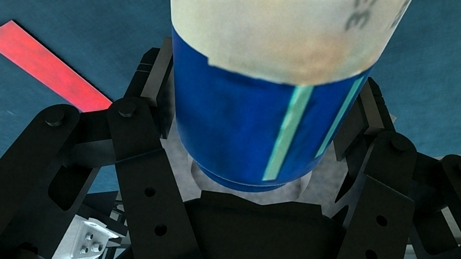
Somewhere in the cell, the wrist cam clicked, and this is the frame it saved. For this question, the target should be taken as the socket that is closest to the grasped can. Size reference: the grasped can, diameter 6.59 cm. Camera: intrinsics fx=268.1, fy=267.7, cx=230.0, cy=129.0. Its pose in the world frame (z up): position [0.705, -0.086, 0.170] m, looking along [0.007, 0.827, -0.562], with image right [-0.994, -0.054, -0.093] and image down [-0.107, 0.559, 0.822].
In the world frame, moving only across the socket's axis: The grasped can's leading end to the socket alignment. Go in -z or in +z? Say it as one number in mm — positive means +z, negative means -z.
-5
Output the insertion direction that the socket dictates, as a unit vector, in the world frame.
[0.00, 1.00, 0.00]
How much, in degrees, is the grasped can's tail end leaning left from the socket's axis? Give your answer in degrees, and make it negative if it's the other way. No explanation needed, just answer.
-1
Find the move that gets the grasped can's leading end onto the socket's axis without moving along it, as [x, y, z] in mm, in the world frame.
[-3.5, 0.0, -5.3]
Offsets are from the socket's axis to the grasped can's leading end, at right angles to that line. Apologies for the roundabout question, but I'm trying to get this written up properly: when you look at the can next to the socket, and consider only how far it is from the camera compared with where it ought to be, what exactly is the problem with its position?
It's too close to the camera
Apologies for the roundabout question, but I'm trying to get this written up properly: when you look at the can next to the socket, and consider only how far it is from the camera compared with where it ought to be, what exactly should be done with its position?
Move it farther from the camera
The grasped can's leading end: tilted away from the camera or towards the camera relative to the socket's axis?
Towards
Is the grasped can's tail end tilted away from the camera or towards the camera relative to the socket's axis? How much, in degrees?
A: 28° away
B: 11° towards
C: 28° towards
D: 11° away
D
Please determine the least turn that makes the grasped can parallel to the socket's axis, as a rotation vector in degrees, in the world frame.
[-11, 0, 2]
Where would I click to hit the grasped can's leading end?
[247, 143]
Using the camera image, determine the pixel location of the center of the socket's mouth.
[250, 152]
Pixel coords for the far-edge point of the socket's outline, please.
[260, 105]
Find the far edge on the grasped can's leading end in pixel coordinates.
[255, 108]
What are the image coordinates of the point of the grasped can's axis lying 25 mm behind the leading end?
[256, 103]
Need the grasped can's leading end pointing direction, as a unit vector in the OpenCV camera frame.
[-0.11, 0.70, 0.71]
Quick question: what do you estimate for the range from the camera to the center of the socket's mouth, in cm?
14.7 cm
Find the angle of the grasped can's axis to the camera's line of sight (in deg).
43
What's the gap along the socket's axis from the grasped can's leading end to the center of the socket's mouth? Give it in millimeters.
17 mm
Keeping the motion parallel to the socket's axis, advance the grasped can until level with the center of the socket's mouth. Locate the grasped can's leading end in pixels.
[243, 160]
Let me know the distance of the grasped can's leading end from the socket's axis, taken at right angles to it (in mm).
6
